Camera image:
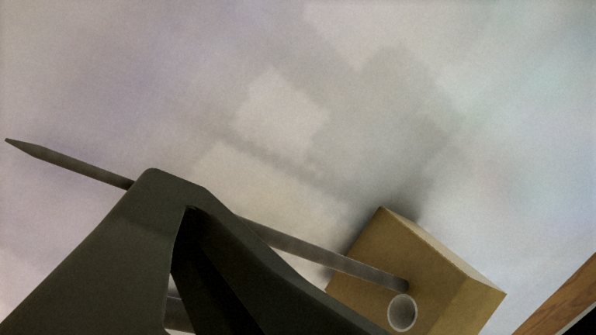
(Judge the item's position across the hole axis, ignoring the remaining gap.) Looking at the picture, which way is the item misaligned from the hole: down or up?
Up
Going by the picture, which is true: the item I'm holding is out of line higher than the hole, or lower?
higher
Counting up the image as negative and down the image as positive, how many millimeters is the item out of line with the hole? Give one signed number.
-8 mm
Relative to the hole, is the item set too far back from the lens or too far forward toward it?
Too far back from the lens, 2 mm.
